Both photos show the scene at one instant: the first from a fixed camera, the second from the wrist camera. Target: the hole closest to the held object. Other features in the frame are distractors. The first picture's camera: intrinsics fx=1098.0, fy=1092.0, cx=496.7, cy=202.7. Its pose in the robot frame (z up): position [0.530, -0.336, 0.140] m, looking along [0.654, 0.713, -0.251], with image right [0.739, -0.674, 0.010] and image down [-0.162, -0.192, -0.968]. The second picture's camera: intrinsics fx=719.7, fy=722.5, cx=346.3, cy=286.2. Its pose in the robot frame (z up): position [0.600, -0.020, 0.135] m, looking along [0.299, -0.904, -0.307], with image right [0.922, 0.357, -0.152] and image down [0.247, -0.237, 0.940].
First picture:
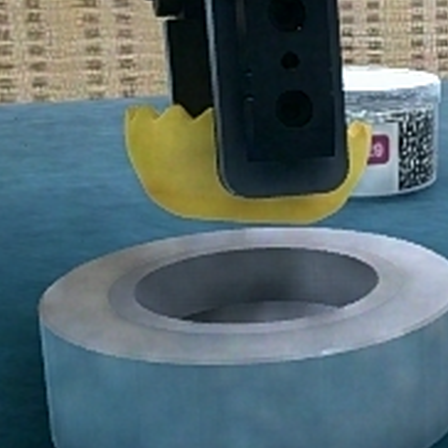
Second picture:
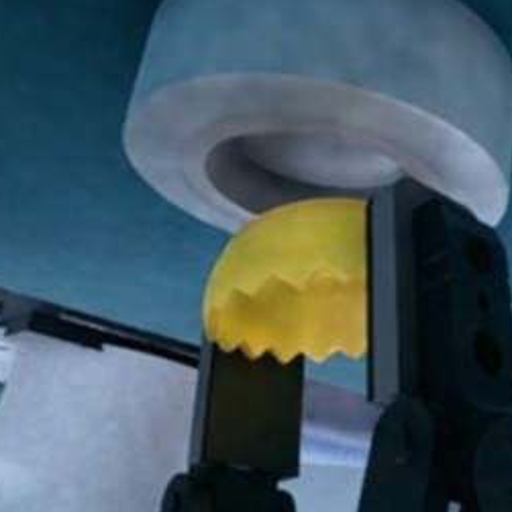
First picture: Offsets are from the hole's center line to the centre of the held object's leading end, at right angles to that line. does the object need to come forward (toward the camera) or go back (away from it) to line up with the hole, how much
forward, 7 mm

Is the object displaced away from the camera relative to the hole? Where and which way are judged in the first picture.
Yes

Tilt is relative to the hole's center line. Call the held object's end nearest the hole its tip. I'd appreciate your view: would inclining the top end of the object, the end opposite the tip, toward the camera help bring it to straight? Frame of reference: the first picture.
Yes

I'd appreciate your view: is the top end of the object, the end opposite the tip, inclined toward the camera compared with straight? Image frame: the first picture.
No
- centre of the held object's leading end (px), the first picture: (245, 219)
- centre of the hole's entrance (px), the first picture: (258, 281)
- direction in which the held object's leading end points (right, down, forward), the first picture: [-0.06, 1.00, 0.00]
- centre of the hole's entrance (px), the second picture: (314, 190)
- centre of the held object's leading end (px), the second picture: (323, 230)
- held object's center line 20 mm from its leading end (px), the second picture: (331, 325)
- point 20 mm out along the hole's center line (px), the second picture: (298, 279)
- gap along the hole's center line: 11 mm
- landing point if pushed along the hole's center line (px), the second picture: (331, 180)
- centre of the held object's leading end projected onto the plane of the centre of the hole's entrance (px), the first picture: (248, 272)
